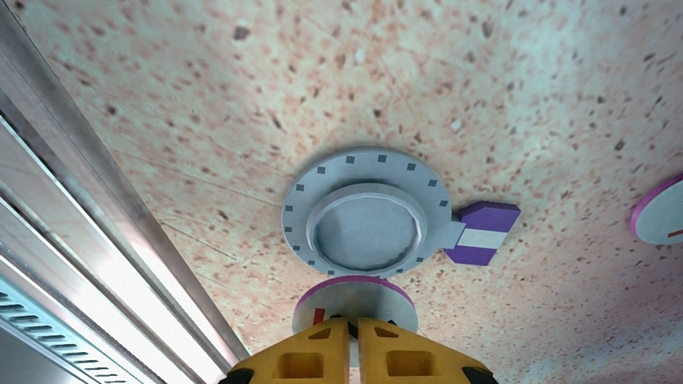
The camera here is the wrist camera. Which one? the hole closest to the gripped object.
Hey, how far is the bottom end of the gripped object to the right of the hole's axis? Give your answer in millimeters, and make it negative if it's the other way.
-6.5

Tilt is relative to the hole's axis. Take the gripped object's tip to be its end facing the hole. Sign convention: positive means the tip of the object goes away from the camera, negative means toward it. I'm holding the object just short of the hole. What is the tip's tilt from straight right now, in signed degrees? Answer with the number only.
8

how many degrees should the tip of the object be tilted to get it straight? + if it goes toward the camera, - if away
+8°

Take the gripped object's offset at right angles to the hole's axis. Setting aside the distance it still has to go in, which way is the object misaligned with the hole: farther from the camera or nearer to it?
Farther

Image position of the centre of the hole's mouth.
(366, 239)

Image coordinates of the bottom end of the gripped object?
(354, 320)

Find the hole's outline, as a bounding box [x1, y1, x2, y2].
[315, 197, 419, 273]

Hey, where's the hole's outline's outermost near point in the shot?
(364, 197)

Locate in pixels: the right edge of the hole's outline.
(419, 236)

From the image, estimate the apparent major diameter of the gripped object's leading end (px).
122 px

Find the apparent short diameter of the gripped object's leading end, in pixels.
84 px

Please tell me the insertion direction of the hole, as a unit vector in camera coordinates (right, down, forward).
[0.00, -0.57, 0.82]

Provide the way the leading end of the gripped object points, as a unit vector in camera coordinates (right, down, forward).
[0.00, -0.45, 0.89]

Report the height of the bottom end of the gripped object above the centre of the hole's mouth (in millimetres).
30.8 mm

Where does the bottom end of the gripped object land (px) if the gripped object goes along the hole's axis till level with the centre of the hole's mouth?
(351, 250)

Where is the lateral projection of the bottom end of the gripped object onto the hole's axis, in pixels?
(373, 308)
